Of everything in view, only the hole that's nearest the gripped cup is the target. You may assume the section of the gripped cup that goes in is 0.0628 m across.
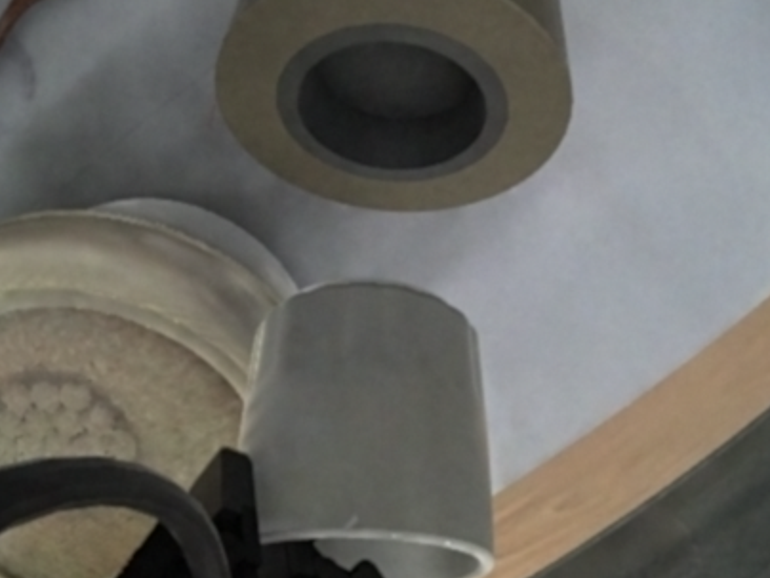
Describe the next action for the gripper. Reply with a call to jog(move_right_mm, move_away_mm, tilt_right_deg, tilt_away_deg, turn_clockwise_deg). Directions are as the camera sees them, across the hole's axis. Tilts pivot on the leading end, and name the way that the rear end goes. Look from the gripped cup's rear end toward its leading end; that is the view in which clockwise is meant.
jog(0.0, -0.5, -3, 9, 0)
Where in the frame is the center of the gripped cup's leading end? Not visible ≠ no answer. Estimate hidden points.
[368, 335]
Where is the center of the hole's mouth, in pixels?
[391, 112]
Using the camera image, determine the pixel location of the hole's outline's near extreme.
[398, 41]
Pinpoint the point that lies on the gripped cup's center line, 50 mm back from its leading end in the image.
[361, 505]
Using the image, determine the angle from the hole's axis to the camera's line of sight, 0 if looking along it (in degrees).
48°
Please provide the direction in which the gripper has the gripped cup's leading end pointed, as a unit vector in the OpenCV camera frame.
[0.02, -0.75, 0.66]
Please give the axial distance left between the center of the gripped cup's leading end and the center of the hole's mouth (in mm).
83.2 mm
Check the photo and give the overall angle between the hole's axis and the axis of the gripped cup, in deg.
9°
